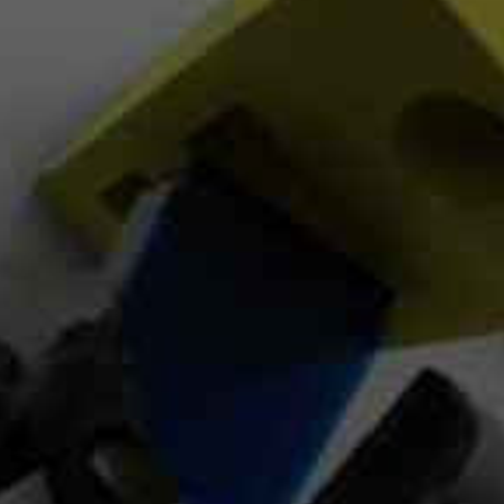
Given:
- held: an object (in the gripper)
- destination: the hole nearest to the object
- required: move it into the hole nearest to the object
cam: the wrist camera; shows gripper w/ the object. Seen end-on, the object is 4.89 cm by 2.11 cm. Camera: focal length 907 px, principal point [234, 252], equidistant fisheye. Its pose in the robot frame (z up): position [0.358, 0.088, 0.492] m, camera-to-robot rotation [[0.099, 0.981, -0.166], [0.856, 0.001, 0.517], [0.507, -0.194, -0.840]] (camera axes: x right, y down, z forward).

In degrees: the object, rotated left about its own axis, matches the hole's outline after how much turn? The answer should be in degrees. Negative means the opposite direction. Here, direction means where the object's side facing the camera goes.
-2

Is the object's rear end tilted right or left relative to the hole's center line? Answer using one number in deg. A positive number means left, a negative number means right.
-5

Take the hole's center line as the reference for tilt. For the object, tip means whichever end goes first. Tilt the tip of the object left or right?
Right

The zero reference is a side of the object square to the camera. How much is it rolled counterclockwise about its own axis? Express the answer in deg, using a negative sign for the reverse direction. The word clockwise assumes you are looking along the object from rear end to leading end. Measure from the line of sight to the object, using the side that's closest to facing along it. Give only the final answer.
-21

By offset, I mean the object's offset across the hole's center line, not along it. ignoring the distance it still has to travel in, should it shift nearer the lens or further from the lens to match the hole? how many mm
further from the lens, 3.0 mm

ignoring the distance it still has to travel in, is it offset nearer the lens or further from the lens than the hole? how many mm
nearer the lens, 3.0 mm

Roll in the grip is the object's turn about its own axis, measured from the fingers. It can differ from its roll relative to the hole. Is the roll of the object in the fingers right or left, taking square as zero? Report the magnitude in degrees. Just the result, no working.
right, 8 deg

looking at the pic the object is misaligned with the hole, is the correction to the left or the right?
to the right

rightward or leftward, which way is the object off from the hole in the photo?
leftward

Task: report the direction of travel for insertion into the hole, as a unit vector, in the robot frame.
[-0.75, 0.66, 0.00]

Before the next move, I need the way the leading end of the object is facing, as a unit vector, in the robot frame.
[-0.84, 0.53, 0.16]

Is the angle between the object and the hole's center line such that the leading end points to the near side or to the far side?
near side

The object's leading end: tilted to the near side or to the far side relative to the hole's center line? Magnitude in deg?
near side, 12 deg

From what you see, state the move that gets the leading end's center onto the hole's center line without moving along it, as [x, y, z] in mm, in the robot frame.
[2.0, 2.2, -2.1]
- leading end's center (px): [282, 227]
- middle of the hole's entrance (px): [303, 214]
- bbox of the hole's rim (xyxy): [177, 101, 430, 308]
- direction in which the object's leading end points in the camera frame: [0.45, -0.85, 0.28]
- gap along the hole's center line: 6.7 mm
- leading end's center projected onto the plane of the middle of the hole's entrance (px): [298, 202]
